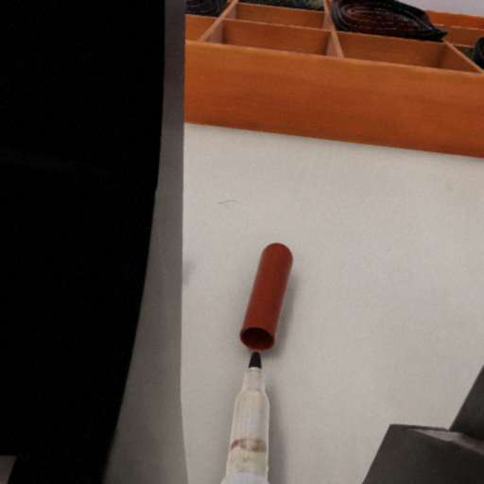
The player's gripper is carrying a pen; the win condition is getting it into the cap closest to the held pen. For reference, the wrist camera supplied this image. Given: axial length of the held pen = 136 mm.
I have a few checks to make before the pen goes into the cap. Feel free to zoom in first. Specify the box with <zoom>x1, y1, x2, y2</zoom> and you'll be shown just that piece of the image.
<zoom>90, 254, 320, 484</zoom>
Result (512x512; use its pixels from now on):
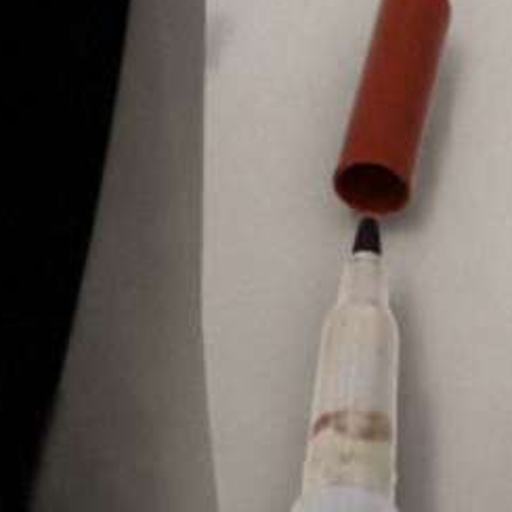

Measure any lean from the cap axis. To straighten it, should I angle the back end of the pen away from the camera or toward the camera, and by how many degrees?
Away from the camera, 4 degrees

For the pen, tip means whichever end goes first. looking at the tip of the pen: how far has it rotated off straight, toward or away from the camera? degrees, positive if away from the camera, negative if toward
+4°

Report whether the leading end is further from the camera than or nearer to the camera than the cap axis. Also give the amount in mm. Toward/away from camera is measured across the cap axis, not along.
9 mm nearer

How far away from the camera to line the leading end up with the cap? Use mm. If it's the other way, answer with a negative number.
+9

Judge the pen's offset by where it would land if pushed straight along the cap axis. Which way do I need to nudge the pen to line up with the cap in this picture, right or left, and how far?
Left, 1 mm

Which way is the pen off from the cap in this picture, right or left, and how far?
Right, 1 mm
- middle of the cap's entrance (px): (371, 188)
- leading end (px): (369, 217)
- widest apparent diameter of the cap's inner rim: 68 px
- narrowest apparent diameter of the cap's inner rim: 46 px
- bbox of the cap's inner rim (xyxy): [338, 164, 404, 212]
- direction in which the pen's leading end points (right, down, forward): [0.08, -0.55, 0.83]
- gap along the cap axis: 12 mm
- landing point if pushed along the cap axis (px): (386, 145)
